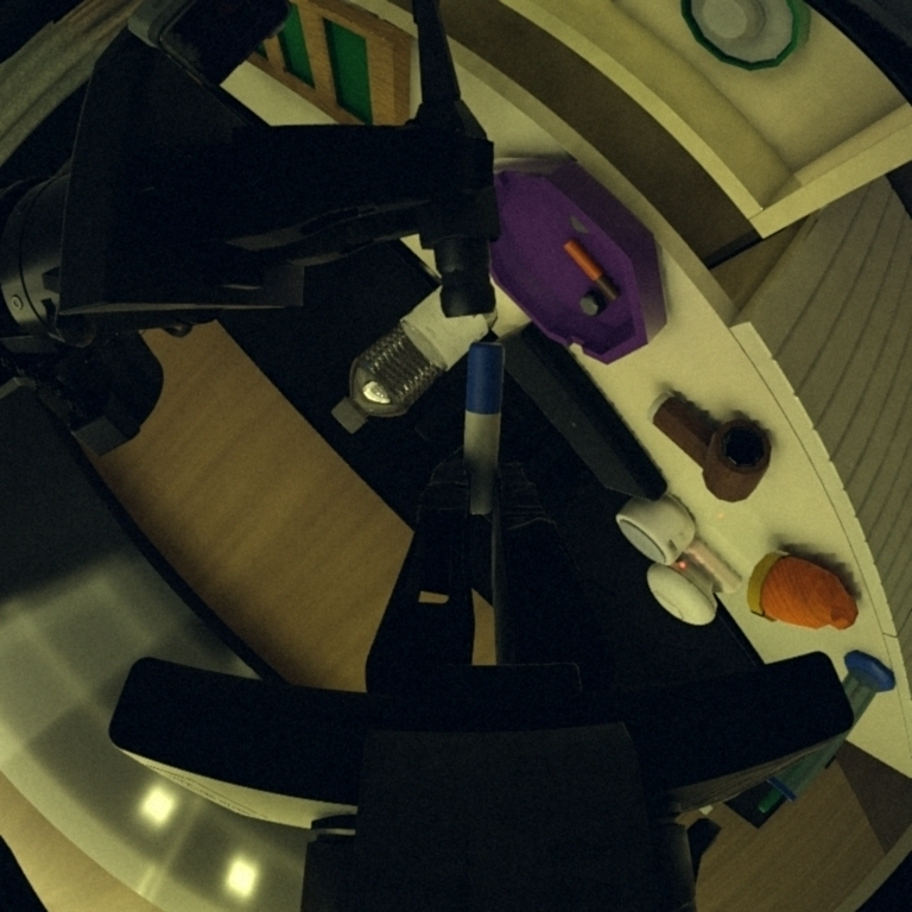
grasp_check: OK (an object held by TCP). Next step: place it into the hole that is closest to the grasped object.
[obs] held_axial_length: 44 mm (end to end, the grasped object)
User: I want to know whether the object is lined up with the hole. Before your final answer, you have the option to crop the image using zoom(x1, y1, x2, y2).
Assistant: zoom(370, 260, 610, 500)
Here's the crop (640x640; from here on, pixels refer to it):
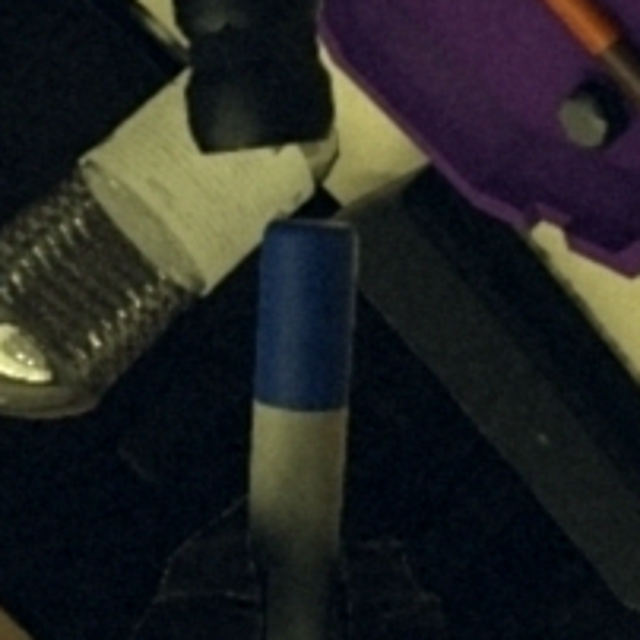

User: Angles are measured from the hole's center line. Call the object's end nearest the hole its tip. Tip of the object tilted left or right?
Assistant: Right

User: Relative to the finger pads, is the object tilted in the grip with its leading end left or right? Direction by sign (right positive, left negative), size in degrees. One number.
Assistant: 0
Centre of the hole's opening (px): (265, 146)
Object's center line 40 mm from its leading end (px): (287, 624)
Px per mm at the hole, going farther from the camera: 0.2

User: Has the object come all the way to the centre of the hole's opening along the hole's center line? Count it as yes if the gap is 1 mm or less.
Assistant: No
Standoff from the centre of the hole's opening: 7.5 mm
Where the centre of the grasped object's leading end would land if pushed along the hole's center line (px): (300, 142)
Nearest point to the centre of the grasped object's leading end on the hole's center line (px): (275, 223)
